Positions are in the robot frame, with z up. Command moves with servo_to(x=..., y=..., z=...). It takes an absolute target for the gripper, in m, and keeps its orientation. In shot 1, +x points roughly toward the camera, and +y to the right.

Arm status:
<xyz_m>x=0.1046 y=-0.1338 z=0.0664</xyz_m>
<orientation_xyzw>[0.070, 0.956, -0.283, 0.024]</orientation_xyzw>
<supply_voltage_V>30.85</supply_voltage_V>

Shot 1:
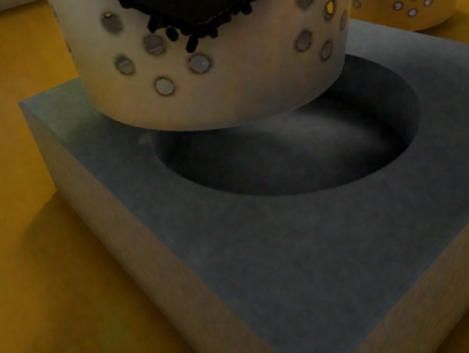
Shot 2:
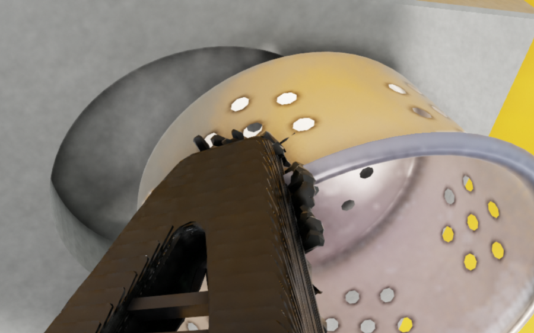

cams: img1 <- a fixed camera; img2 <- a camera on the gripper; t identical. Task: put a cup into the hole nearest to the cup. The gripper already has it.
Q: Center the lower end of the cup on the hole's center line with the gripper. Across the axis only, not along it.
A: servo_to(x=0.1096, y=-0.1200, z=0.0664)
